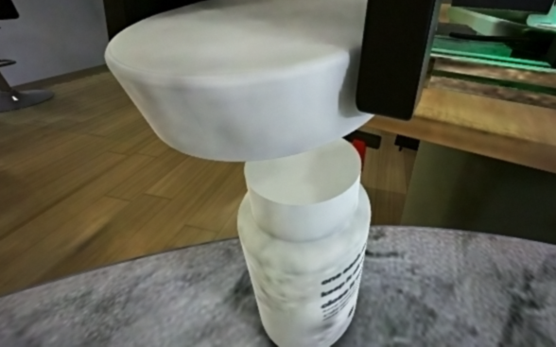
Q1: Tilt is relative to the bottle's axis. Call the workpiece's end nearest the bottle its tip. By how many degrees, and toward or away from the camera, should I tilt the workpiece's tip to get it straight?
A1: 9 degrees, toward the camera.
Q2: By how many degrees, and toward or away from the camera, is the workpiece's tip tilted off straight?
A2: 9 degrees, away from the camera.
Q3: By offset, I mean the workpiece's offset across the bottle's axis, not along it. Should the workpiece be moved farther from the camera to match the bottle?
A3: Yes
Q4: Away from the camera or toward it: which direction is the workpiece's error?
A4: Toward the camera.
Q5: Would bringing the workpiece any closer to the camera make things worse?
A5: Yes
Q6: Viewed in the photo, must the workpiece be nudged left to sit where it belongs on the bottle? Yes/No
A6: No
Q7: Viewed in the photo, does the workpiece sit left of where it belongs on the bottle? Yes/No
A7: Yes
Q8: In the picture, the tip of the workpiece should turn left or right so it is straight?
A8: left
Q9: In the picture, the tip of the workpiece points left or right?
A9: right
